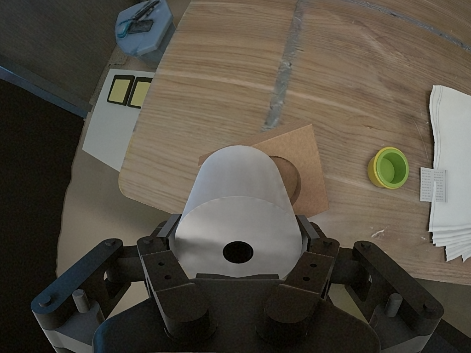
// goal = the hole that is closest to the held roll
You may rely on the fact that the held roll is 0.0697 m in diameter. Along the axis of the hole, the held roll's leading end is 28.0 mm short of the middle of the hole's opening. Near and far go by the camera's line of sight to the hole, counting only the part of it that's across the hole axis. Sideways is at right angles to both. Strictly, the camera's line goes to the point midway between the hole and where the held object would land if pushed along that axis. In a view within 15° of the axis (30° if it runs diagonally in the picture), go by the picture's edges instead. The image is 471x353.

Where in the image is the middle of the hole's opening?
(267, 189)
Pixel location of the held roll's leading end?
(239, 185)
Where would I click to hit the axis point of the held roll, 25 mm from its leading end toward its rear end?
(238, 201)
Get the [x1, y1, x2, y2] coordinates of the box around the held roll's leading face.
[197, 145, 280, 220]
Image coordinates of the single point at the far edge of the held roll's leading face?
(252, 218)
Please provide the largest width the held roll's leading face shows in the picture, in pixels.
84
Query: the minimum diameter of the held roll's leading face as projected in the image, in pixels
75
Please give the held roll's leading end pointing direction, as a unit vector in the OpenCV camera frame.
[0.02, -0.41, 0.91]
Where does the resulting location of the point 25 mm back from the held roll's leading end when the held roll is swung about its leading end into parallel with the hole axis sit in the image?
(242, 200)
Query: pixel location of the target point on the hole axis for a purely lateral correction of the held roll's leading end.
(274, 203)
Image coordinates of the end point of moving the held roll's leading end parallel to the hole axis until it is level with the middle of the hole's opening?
(235, 172)
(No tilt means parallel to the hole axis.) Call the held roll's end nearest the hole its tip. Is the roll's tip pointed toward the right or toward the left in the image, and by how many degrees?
Toward the right, 6°
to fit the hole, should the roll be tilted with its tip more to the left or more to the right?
left
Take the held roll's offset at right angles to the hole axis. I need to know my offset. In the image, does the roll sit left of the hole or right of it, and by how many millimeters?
Left of it, 22.8 mm
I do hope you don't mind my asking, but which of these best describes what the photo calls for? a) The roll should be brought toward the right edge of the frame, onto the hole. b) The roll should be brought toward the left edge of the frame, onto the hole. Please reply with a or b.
a
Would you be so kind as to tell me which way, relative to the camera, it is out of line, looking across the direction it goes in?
Toward the camera
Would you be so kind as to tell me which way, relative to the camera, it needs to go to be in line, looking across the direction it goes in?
Away from the camera
